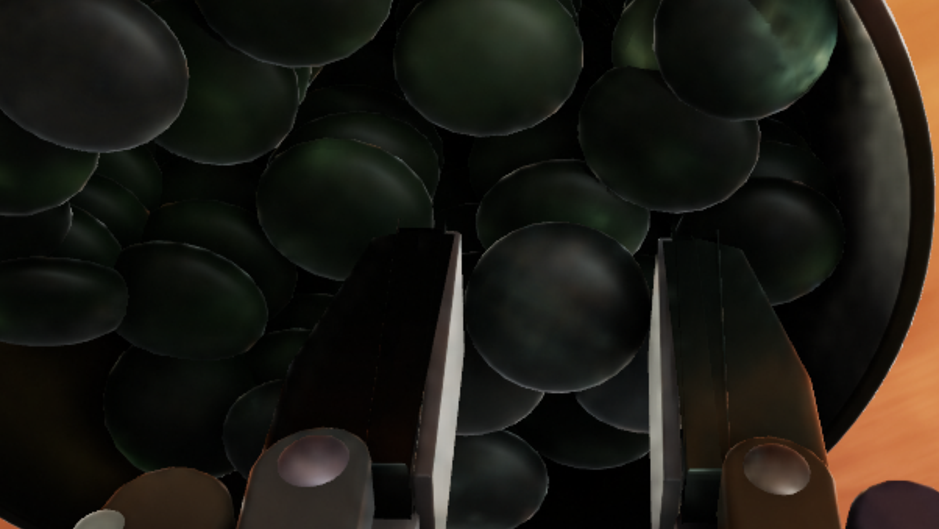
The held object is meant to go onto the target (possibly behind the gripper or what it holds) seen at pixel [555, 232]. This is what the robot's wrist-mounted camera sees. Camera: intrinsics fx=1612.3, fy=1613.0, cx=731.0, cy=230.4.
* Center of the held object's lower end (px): (558, 301)
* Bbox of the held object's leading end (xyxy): [466, 217, 650, 382]
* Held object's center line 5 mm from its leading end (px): (557, 321)
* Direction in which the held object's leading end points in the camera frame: [-0.07, -0.40, 0.91]
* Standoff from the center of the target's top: 10 mm
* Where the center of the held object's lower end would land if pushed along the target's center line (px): (560, 245)
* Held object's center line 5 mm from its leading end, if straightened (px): (557, 331)
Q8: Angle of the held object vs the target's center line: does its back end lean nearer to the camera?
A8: Yes
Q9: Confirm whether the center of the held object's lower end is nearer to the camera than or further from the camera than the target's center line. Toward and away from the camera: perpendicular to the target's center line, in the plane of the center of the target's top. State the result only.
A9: Further
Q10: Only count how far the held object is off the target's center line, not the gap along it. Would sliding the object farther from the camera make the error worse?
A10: Yes
